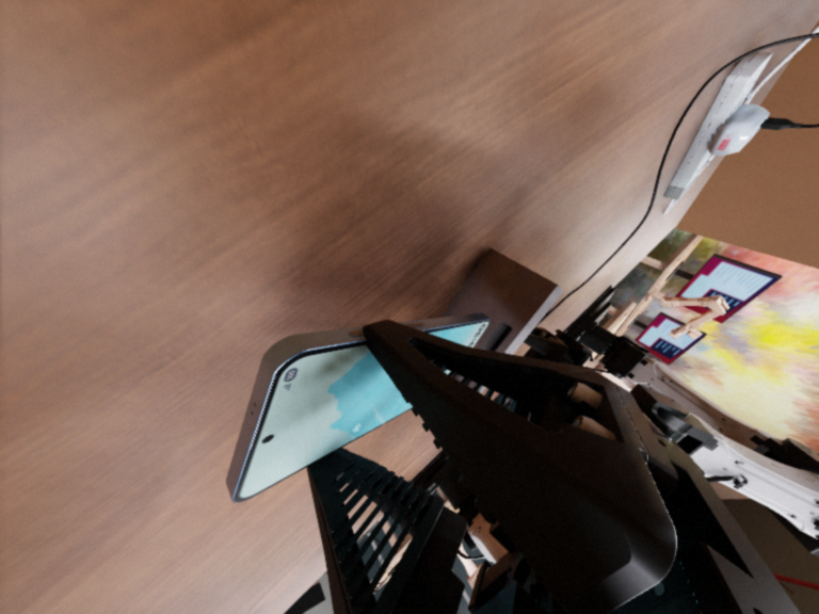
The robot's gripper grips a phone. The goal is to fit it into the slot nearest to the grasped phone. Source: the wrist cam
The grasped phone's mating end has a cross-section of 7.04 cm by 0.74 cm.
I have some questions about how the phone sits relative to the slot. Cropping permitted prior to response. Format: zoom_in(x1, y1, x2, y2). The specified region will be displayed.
zoom_in(150, 150, 530, 530)
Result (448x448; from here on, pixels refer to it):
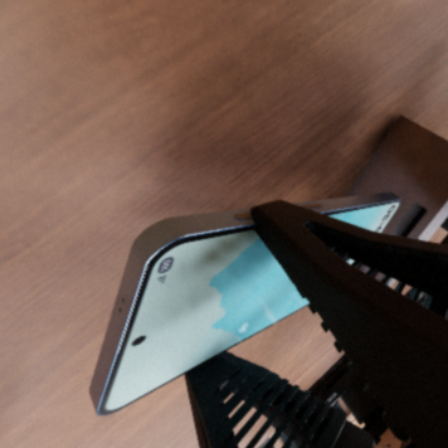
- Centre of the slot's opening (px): [388, 247]
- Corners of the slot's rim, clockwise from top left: [414, 201], [427, 210], [364, 291], [354, 281]
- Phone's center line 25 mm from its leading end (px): [350, 247]
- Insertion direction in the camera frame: [0.61, 0.16, 0.77]
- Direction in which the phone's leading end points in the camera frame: [0.61, -0.02, 0.79]
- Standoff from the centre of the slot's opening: 28 mm
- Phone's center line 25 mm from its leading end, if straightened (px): [350, 239]
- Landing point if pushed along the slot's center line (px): [387, 240]

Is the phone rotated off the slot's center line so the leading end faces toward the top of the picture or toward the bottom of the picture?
Up

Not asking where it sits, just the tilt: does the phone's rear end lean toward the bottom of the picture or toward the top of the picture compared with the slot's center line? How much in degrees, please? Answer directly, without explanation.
11° down

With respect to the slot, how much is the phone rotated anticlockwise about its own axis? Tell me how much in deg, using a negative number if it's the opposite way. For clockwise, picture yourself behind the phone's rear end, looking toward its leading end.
0
